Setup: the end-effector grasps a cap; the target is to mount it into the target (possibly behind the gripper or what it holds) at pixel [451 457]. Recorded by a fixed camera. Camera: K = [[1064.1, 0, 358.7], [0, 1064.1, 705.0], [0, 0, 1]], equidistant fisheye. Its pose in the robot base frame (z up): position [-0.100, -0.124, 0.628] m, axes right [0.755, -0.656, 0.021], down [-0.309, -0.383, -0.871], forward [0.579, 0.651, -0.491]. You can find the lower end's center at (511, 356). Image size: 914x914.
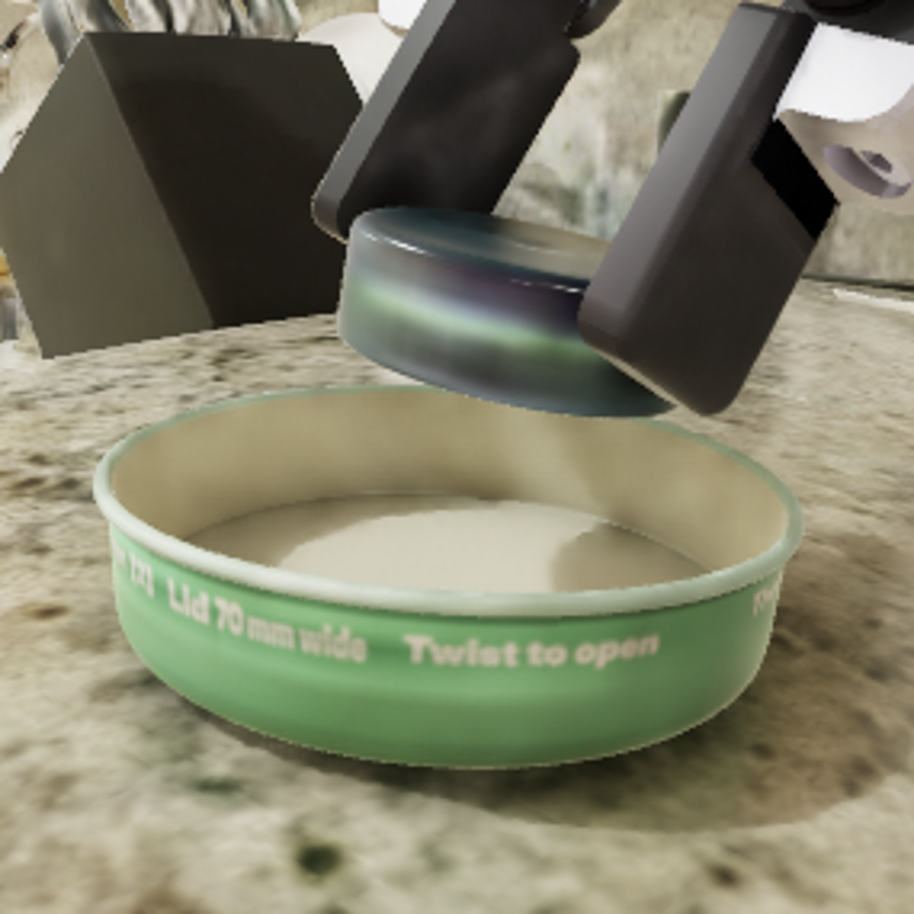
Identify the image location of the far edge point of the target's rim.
(462, 387)
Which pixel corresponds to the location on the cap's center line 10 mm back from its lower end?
(528, 272)
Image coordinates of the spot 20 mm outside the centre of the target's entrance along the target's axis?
(460, 266)
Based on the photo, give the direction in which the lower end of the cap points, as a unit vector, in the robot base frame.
[-0.03, 0.15, -0.99]
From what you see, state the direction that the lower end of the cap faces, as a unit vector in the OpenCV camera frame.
[-0.14, 0.81, 0.56]
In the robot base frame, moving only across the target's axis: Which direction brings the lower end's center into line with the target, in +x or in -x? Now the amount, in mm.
-x, 14.4 mm
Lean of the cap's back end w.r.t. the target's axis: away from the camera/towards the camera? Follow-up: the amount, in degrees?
towards, 4°
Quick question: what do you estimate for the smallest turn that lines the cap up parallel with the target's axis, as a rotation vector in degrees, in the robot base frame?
[-8, -2, 0]
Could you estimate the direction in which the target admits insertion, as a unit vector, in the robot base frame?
[0.00, 0.00, -1.00]
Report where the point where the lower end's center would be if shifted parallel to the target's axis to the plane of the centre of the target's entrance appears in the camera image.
(506, 428)
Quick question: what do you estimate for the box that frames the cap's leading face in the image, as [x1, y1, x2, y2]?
[336, 308, 683, 421]
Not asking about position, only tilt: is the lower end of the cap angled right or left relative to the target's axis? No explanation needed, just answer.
left
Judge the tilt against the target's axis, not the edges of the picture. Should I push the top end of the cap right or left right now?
Left
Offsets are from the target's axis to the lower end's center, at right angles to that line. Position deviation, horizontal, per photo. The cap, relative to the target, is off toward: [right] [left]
Right
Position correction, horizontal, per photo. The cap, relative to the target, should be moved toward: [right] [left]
Left
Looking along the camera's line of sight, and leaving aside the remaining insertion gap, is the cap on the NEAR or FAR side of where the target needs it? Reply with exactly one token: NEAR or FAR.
FAR
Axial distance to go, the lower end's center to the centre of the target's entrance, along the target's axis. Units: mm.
8.6 mm
